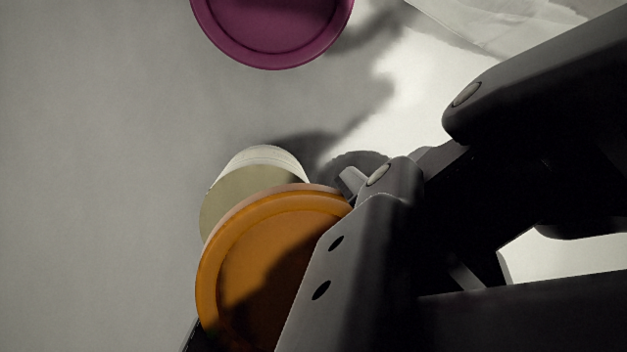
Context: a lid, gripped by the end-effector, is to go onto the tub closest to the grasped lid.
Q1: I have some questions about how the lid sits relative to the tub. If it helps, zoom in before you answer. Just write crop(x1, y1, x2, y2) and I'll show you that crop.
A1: crop(120, 22, 450, 352)
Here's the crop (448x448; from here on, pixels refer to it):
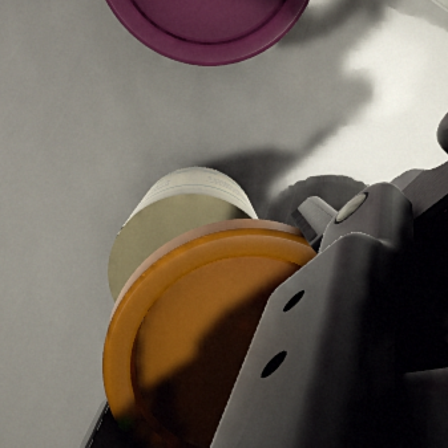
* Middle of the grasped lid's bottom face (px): (243, 348)
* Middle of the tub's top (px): (192, 274)
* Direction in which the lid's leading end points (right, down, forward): [-0.15, -0.23, 0.96]
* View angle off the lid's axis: 27°
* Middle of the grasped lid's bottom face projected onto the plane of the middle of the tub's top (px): (234, 266)

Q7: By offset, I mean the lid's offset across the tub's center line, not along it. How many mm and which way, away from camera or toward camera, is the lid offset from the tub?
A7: 1.9 mm toward the camera.

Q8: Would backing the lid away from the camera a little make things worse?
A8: No

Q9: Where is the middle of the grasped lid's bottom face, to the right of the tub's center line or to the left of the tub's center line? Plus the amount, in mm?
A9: 10.8 mm right

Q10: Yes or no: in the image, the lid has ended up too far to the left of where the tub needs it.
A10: No
